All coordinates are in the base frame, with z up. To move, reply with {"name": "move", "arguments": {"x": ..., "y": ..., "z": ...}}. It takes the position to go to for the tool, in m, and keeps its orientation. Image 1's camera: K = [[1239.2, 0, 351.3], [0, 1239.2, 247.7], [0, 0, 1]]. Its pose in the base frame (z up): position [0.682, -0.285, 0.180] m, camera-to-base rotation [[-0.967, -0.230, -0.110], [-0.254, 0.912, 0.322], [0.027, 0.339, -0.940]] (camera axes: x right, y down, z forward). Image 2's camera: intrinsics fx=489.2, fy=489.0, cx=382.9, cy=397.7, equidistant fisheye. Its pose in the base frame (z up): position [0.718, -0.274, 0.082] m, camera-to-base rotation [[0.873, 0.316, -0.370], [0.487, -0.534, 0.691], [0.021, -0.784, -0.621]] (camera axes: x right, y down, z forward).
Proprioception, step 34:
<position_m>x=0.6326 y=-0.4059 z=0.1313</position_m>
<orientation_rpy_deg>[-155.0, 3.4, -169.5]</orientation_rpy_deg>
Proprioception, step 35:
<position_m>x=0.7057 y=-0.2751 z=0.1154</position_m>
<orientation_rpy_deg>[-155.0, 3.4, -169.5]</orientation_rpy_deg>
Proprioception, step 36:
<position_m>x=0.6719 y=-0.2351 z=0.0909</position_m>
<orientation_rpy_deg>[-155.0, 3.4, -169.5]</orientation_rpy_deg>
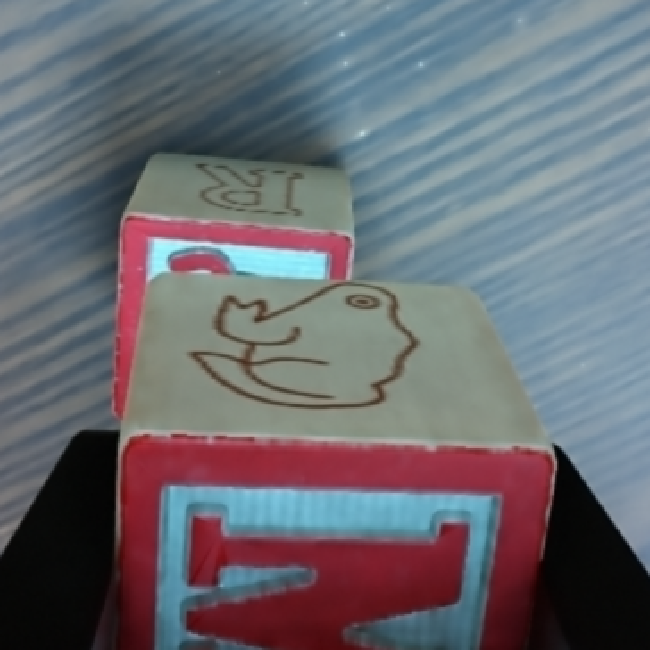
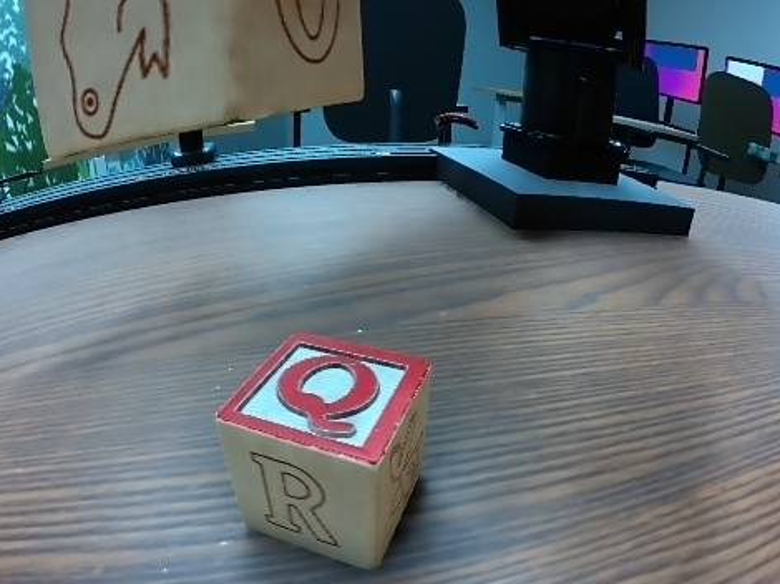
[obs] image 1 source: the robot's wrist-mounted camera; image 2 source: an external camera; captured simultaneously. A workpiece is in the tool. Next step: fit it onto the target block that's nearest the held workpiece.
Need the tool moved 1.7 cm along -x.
{"name": "move", "arguments": {"x": 0.6549, "y": -0.2351, "z": 0.0909}}
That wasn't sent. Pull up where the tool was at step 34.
x=0.6326 y=-0.4059 z=0.1313
